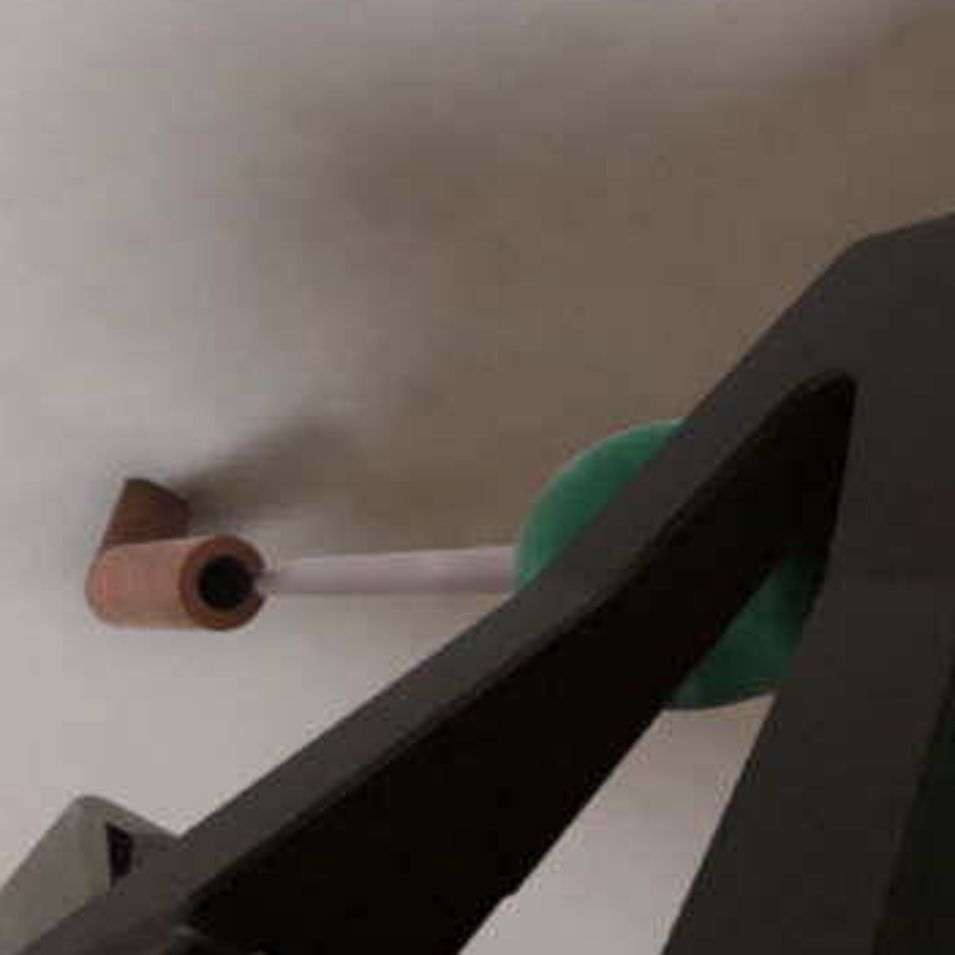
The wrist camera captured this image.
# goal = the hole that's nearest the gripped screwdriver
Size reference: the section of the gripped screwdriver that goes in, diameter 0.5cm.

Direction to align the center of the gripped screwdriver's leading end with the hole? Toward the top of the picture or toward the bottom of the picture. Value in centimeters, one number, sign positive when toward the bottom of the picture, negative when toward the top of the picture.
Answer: 0.0
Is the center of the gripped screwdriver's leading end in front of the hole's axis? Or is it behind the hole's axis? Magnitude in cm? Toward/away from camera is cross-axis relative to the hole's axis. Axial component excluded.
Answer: 0.2 cm in front
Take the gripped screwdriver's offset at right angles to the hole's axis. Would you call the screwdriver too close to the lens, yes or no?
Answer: Yes
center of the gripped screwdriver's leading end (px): (253, 579)
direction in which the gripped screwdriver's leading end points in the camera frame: [-0.64, 0.11, 0.76]
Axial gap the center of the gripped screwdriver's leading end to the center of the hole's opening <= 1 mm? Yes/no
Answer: no
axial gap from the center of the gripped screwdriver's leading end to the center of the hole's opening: 1.4 cm
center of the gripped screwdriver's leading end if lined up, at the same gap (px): (265, 582)
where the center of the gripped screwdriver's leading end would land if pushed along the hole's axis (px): (212, 580)
